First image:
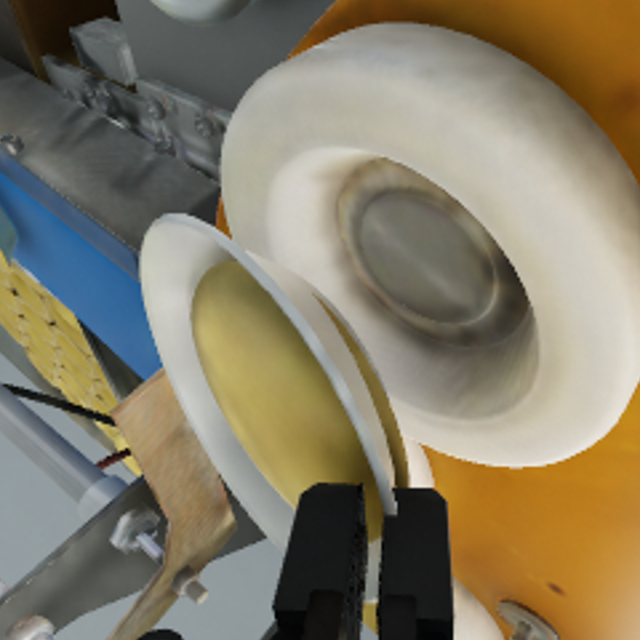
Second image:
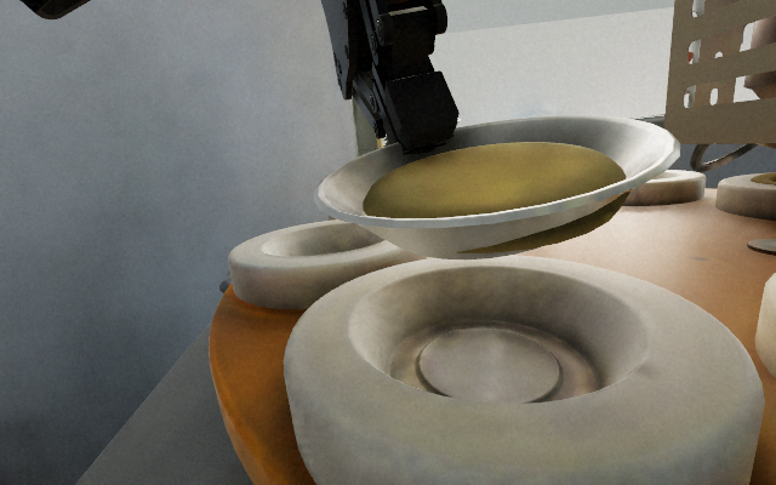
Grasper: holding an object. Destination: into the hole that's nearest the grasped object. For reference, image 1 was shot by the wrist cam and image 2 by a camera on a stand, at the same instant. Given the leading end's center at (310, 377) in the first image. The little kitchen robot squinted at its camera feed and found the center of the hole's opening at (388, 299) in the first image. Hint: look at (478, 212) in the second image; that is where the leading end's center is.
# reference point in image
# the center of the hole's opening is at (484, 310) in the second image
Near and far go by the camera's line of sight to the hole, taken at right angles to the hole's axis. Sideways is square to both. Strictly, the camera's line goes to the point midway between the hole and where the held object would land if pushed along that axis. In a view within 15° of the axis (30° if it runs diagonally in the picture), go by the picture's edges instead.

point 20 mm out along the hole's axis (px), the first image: (329, 356)
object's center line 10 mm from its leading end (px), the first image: (268, 403)
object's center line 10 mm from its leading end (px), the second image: (474, 174)
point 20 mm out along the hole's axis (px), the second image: (482, 238)
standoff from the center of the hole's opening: 26.5 mm
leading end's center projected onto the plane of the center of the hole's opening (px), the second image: (482, 309)
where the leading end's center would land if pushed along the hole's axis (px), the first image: (391, 299)

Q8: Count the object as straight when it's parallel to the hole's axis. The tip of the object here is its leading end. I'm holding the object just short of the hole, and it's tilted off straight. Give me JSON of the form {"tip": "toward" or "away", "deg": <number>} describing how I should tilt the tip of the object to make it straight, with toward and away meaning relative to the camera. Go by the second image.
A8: {"tip": "toward", "deg": 11}

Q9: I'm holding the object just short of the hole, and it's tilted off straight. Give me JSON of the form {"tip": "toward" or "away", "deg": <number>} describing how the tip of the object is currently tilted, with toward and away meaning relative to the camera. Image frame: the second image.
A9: {"tip": "away", "deg": 11}

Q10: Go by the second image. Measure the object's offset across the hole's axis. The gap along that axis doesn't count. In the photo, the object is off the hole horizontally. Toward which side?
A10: The left side

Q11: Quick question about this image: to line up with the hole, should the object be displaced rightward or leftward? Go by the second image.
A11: It should be displaced rightward.

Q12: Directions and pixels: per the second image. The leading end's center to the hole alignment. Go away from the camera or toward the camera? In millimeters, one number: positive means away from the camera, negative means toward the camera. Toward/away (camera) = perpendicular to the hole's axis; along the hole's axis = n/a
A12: -0.5

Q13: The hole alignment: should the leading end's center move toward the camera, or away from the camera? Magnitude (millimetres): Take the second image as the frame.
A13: 0.5 mm toward

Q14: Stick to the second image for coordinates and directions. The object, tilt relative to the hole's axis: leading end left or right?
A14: right

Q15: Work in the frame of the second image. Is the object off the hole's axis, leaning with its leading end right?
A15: yes
